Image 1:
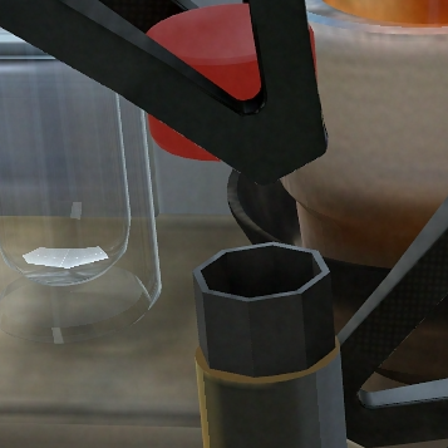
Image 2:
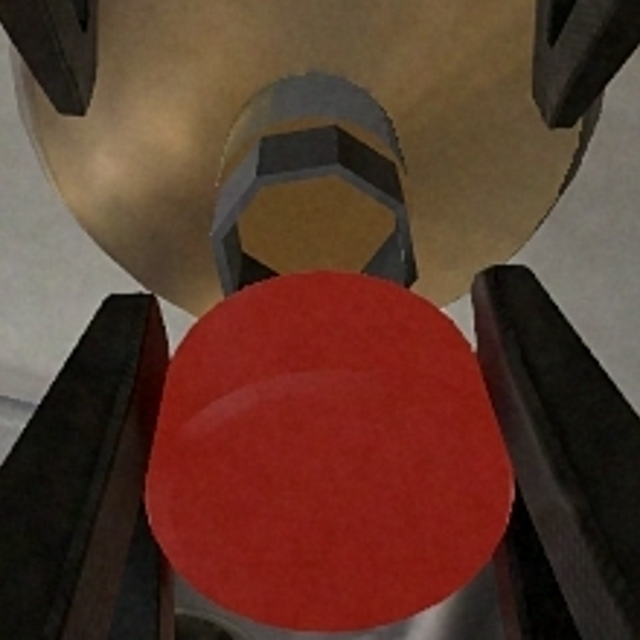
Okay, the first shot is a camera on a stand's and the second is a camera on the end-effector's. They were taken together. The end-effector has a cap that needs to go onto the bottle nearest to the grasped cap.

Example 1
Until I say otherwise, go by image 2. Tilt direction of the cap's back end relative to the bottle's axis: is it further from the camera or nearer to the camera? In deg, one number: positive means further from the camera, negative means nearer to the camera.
0

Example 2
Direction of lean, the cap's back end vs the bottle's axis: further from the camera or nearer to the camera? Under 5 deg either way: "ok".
ok

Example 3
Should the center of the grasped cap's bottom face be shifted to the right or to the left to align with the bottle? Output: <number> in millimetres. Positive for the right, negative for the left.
-0.3

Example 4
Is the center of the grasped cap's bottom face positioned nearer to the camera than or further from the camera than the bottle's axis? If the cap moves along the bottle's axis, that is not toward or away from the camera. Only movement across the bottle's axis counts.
Further

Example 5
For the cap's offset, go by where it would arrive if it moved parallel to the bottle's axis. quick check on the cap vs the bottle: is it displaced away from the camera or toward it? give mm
away from the camera, 2.5 mm

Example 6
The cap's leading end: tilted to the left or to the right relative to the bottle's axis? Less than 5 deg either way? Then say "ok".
ok

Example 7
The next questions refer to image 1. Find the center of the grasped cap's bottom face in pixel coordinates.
[235, 130]

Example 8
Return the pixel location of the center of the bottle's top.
[260, 271]

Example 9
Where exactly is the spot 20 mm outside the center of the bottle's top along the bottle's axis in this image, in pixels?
[252, 174]

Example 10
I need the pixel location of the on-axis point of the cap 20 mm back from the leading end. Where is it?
[226, 30]

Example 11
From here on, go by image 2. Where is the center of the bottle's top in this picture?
[315, 259]

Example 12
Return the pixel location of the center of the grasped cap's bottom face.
[323, 398]

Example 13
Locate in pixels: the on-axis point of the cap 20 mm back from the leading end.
[331, 518]

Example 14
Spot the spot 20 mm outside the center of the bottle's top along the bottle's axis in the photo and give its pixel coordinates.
[318, 335]

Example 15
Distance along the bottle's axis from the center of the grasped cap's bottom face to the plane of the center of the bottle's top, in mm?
29.3 mm

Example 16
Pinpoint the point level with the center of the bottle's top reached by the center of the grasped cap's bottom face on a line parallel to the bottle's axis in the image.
[318, 276]

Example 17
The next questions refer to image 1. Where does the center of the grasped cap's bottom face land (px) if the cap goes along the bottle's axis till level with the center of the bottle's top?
[247, 273]

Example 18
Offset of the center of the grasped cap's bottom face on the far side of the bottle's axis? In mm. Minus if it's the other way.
-0.4
